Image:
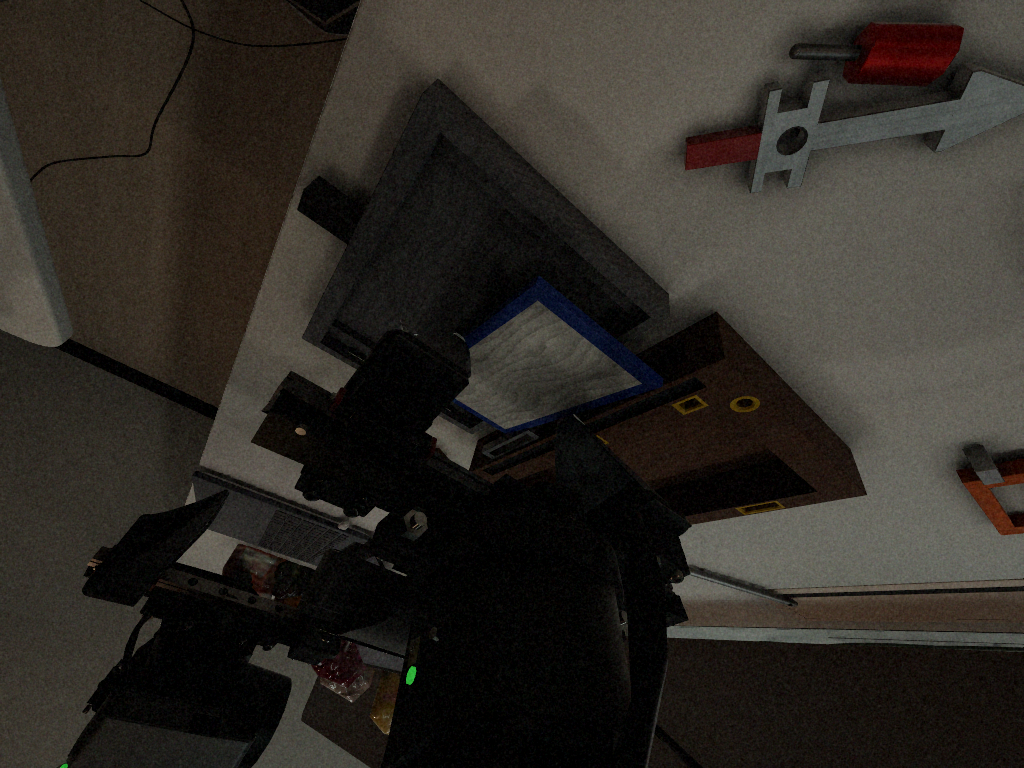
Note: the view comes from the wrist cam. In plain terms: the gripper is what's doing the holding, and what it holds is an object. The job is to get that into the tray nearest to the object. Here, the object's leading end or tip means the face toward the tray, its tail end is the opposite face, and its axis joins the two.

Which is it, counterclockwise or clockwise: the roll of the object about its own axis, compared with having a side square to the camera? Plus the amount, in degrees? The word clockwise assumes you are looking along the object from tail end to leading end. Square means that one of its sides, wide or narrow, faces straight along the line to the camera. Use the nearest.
Clockwise, 27°
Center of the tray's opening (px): (460, 331)
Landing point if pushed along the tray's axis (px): (523, 359)
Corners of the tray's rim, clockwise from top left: (439, 130), (652, 317), (470, 429), (319, 342)
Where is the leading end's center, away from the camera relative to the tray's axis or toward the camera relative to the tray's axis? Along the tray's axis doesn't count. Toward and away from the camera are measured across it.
Away
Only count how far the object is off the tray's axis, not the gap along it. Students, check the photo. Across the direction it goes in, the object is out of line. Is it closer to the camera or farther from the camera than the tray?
Farther
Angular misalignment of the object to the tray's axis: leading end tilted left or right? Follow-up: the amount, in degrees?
Right, 4°
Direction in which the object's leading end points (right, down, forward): [0.30, -0.81, 0.50]
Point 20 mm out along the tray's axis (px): (448, 360)
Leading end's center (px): (520, 373)
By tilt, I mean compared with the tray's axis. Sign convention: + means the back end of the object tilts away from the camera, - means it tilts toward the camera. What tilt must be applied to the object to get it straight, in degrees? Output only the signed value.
-8
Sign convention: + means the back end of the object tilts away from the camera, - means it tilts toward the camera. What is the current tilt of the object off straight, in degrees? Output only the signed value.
+8
